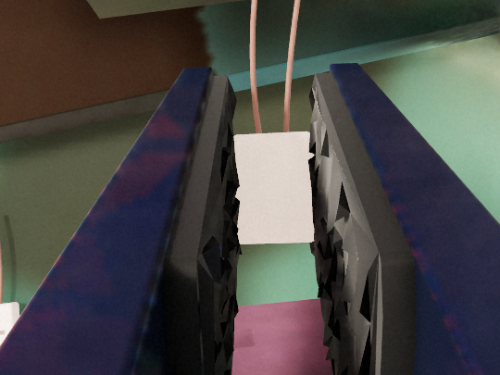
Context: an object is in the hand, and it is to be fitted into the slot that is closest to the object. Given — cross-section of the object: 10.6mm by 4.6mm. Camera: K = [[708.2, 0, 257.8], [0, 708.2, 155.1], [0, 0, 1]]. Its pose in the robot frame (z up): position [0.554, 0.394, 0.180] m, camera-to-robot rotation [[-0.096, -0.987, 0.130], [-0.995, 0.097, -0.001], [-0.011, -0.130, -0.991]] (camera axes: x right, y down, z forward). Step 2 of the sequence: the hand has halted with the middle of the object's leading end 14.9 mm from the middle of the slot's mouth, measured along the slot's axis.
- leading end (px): [276, 242]
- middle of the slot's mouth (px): [216, 340]
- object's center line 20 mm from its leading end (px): [271, 94]
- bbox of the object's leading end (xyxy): [234, 241, 317, 244]
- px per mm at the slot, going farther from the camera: 3.4
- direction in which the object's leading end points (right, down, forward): [0.03, 1.00, -0.08]
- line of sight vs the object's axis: 88 degrees
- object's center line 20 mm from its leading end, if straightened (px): [262, 95]
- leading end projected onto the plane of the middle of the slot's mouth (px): [286, 343]
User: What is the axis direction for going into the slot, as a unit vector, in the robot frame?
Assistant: [-0.93, 0.00, -0.36]
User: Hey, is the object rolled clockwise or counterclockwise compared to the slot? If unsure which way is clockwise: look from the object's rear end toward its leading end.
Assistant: clockwise
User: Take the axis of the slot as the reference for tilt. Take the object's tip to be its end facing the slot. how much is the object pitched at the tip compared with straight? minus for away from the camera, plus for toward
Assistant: +18°
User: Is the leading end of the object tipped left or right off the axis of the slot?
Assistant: left
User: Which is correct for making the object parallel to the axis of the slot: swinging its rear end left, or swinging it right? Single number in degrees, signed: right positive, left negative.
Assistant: -4
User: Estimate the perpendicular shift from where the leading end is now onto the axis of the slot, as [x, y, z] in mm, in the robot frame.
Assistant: [1.0, 9.8, -2.7]
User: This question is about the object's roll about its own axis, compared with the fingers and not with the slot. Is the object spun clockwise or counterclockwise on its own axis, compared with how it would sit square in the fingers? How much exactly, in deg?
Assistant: 8 degrees clockwise
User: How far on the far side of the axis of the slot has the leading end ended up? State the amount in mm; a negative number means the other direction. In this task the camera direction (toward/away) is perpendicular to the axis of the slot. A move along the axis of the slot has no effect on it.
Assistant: -3.3
